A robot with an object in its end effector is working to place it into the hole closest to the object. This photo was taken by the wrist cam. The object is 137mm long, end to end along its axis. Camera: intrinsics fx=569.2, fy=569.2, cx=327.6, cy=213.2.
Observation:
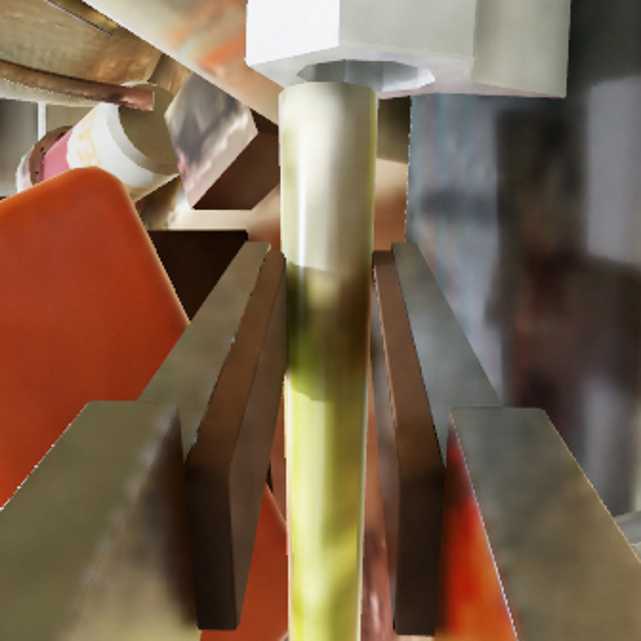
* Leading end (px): (328, 95)
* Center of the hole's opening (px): (365, 77)
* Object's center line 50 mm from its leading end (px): (325, 443)
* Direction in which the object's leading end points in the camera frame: [0.01, -1.00, 0.03]
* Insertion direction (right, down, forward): [0.04, -1.00, -0.03]
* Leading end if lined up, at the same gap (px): (365, 93)
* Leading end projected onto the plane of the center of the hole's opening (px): (329, 80)
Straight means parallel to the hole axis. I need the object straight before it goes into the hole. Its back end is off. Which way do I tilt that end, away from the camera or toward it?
Away from the camera.
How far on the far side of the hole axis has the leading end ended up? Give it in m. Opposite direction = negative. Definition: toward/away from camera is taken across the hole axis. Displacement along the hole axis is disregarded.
+0.003
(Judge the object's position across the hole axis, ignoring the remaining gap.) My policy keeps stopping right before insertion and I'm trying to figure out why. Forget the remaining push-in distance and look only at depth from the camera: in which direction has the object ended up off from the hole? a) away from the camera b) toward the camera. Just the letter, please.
a
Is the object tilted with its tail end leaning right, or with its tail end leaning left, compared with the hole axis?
Right
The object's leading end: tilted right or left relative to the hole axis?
Left
